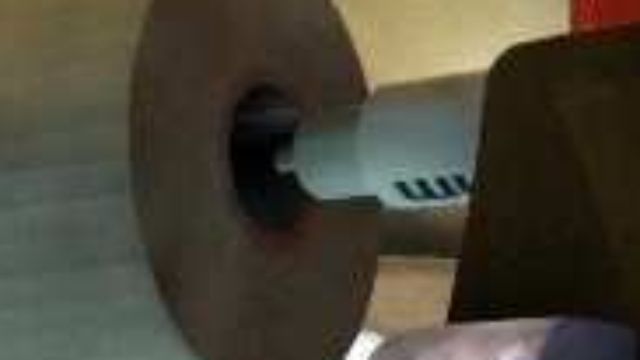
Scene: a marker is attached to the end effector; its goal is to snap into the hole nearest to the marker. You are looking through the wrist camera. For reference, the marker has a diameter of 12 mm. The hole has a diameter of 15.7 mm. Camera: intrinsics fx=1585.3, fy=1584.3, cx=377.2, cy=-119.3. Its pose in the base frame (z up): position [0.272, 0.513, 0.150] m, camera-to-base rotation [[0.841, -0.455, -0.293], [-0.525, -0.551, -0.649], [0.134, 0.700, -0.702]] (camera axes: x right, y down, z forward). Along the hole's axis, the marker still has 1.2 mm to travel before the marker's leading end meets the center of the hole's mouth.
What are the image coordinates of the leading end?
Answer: (276, 160)
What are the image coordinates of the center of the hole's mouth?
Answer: (271, 158)
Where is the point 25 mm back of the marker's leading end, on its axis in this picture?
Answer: (466, 136)
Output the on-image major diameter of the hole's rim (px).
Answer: 153 px
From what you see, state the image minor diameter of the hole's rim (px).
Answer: 80 px
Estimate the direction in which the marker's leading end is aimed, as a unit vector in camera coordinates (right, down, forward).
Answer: [-0.75, 0.20, 0.63]
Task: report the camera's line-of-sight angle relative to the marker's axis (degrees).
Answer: 45 degrees
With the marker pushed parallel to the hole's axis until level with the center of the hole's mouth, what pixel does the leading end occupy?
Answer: (266, 161)
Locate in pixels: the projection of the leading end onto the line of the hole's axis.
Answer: (281, 157)
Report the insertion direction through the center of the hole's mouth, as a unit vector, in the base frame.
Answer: [-0.95, 0.07, -0.29]
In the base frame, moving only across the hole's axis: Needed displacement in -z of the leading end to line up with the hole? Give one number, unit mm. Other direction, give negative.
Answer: +0.7
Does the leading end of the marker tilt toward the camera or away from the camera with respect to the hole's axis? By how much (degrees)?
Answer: Away, 13 degrees
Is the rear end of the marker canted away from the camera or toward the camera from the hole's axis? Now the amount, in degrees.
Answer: Toward, 13 degrees
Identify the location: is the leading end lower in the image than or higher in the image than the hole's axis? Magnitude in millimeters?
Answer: Lower, 0.3 mm
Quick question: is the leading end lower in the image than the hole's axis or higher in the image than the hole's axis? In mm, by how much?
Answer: Lower, 0.3 mm
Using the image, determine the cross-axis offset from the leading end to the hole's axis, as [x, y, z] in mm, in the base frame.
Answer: [0.2, -0.7, -0.7]
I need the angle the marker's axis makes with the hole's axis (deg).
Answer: 13 degrees
